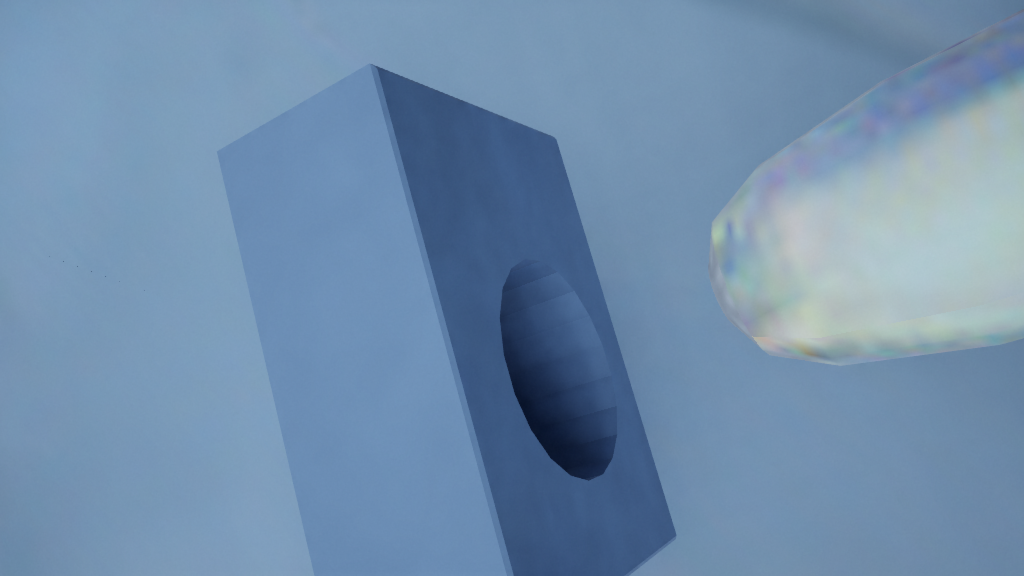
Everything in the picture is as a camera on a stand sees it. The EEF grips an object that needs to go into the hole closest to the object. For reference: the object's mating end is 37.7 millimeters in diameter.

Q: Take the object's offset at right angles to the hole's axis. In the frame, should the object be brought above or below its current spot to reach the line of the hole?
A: Below
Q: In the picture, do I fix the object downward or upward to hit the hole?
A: Fix it downward in the picture.
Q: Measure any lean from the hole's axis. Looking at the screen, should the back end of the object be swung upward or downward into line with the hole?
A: downward
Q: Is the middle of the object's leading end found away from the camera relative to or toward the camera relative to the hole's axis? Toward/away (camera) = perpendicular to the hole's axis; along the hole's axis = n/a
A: away
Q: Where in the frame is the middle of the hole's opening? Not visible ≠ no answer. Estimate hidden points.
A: (563, 366)
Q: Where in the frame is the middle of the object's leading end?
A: (723, 294)
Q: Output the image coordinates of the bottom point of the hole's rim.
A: (600, 476)
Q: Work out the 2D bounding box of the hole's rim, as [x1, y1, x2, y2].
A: [501, 259, 616, 479]
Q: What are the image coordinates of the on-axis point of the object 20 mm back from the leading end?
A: (839, 248)
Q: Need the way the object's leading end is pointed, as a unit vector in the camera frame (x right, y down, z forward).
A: [-0.82, 0.37, 0.44]
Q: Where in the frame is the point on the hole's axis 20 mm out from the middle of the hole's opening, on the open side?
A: (670, 332)
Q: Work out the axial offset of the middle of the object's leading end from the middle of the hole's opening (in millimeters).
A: 27.1 mm
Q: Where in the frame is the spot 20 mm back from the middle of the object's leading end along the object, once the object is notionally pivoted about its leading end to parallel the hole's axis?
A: (842, 254)
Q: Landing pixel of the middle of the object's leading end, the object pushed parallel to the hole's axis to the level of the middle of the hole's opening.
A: (584, 340)
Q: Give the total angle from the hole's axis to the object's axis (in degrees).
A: 3 deg
